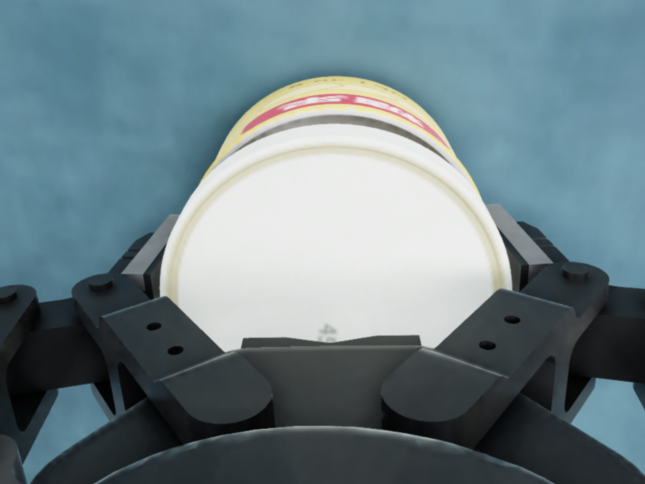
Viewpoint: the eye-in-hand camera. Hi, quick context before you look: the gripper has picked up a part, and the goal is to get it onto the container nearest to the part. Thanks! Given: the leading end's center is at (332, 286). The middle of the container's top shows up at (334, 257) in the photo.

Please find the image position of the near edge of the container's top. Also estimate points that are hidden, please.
(334, 105)

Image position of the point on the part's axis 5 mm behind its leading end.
(332, 296)

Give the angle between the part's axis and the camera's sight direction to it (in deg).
28

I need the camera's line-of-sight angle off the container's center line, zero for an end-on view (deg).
26

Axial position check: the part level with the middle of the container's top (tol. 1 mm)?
no

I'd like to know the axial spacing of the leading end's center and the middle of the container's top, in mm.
8.2

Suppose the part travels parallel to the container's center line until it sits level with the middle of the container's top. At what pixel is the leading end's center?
(332, 269)

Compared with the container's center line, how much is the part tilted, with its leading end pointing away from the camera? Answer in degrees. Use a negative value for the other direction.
0

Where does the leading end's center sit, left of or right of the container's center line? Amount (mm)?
0.5 mm left

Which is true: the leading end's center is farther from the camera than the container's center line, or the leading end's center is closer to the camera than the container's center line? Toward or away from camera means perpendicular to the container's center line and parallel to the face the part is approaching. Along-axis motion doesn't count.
farther

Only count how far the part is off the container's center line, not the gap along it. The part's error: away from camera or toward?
Away from the camera.

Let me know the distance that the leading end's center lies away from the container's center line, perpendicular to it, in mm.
3.2
